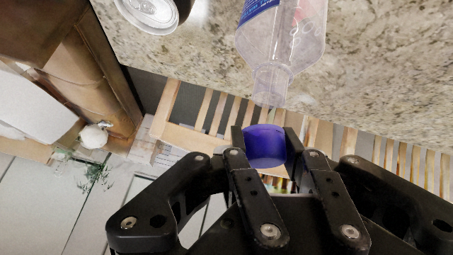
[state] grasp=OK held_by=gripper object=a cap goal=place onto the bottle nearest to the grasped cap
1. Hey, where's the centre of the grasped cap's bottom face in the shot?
(261, 133)
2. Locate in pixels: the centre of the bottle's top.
(268, 100)
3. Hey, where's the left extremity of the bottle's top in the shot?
(250, 97)
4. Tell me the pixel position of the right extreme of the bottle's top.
(285, 102)
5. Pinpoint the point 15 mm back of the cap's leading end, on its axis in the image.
(262, 153)
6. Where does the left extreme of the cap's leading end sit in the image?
(239, 133)
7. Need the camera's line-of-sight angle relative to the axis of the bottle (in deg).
58 degrees
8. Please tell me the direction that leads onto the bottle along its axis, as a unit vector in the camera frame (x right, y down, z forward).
[0.23, -0.89, 0.39]
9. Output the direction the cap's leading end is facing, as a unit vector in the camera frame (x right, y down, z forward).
[0.00, -0.90, 0.43]
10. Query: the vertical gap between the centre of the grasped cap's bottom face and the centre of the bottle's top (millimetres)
26.5 mm
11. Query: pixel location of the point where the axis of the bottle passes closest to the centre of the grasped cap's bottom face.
(262, 132)
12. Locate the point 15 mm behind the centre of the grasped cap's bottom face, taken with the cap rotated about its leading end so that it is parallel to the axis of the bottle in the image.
(257, 153)
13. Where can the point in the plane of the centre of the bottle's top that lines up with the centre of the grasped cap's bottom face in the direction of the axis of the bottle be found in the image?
(267, 101)
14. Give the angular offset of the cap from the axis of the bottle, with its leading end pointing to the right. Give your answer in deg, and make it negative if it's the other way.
-13
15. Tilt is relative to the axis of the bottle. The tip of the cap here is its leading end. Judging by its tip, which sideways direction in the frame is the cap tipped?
Left
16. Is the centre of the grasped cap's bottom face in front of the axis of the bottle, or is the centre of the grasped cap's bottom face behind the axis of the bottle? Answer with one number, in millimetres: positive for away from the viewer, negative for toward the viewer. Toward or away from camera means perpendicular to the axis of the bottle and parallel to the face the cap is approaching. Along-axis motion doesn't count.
2.0
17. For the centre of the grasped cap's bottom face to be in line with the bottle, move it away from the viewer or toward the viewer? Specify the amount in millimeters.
Toward, 2.0 mm
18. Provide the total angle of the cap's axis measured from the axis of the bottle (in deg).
13 degrees
